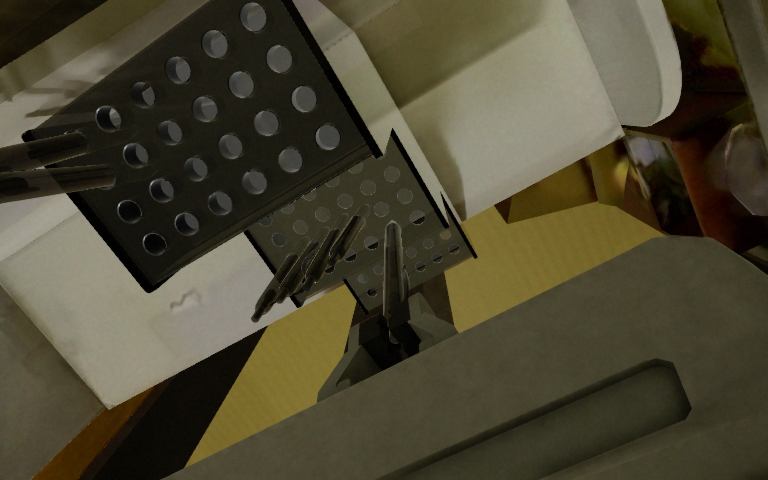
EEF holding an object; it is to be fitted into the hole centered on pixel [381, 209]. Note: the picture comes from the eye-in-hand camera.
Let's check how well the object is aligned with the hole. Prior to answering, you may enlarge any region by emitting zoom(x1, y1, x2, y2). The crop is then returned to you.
zoom(350, 170, 450, 270)
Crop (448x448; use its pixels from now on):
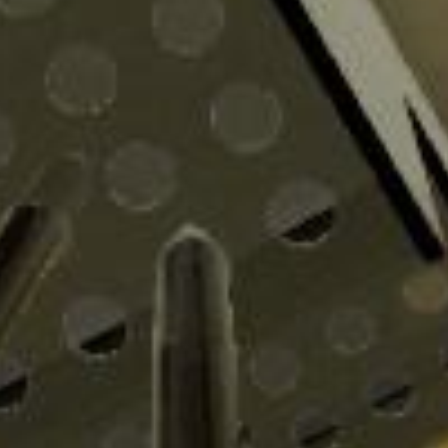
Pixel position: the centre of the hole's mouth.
(140,178)
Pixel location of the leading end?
(191,235)
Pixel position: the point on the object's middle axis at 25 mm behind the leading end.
(192,293)
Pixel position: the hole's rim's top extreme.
(140,146)
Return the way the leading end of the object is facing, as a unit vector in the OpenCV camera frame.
[0.01, -0.36, 0.93]
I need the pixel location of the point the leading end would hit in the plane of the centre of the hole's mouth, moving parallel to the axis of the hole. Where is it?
(198,174)
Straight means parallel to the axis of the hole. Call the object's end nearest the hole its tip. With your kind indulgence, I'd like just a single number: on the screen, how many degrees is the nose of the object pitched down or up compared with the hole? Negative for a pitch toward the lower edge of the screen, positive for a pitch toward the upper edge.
+3°
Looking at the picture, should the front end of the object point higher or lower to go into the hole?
lower
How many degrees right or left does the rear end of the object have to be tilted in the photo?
2° left.
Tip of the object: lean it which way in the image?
Right
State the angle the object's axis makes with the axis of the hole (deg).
4°
